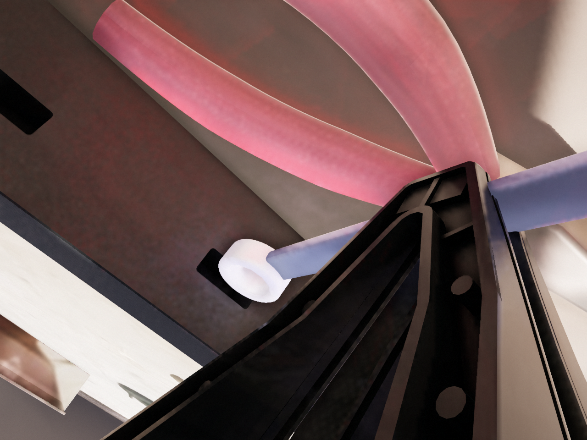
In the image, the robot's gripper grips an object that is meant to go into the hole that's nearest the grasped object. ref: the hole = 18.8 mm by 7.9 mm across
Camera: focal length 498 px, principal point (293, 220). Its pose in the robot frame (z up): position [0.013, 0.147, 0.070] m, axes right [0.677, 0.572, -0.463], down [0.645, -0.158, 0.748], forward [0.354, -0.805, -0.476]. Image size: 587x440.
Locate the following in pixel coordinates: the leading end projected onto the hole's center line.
(236, 278)

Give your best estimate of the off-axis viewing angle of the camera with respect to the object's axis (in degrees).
33.3

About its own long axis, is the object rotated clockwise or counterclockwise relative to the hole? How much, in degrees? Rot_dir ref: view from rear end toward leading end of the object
2.2° clockwise

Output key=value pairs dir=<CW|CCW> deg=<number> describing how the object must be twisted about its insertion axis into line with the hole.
dir=CCW deg=2.2

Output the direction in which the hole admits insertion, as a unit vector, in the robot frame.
[0.00, -1.00, 0.00]

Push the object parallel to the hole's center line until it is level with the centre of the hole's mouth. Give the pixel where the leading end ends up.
(229, 277)

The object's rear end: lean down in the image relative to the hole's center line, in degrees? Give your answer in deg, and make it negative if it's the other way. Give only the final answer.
-3.8

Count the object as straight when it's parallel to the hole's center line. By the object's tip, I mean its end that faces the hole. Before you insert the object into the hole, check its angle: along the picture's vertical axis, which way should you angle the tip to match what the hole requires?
Up

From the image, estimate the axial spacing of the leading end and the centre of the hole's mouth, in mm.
3.8

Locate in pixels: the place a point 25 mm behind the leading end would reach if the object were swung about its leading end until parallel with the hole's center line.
(290, 269)

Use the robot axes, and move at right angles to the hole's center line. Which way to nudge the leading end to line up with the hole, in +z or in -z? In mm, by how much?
0.3 mm +z

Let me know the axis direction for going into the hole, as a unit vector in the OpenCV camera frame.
[-0.57, 0.16, 0.80]

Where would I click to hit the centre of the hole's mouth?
(229, 278)

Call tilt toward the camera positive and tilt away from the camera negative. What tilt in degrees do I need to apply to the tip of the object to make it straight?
-4.4°

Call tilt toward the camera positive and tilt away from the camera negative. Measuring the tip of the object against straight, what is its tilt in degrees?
+4.4°

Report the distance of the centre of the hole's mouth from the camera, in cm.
13.6 cm

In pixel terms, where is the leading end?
(236, 276)

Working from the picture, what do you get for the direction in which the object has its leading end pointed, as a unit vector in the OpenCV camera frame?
[-0.62, 0.23, 0.75]
